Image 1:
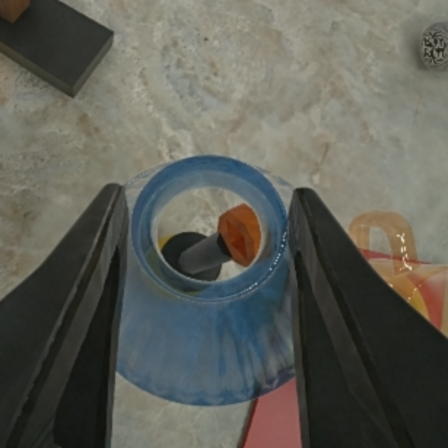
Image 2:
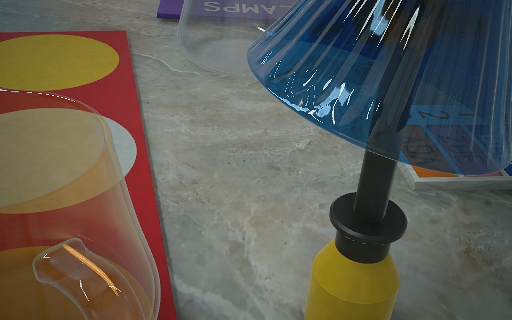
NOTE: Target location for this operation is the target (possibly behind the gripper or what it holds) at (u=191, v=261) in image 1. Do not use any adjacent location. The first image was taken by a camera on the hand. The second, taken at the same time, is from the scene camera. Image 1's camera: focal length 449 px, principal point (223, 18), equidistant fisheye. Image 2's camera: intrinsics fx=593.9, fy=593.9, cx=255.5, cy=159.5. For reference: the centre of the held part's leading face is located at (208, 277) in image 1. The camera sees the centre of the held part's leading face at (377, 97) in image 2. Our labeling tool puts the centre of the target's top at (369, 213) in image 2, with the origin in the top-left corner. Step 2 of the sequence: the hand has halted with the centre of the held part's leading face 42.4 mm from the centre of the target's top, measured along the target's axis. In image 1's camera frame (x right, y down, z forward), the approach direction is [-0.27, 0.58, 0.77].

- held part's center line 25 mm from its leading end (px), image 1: (208, 267)
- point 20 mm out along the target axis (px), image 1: (201, 256)
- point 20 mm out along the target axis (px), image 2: (378, 168)
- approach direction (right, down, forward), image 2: [-0.07, 0.84, 0.53]
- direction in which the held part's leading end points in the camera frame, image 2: [-0.31, 0.83, 0.46]
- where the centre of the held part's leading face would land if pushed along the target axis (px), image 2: (357, 196)
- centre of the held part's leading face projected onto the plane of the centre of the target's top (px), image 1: (185, 283)
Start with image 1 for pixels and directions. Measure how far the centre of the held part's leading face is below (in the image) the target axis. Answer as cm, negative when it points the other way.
+1.0
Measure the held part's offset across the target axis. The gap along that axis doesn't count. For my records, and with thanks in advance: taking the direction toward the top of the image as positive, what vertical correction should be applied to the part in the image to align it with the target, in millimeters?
+10 mm
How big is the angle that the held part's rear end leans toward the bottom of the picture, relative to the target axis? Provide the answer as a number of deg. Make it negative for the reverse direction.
-4
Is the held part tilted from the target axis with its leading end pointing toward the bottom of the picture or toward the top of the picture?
down
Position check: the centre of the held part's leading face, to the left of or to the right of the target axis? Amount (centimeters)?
left, 0.3 cm
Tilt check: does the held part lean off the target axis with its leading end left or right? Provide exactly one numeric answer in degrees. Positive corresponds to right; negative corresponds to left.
+14
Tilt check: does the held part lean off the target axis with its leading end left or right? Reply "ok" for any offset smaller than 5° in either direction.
right
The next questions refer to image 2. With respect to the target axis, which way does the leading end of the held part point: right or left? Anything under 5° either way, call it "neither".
left
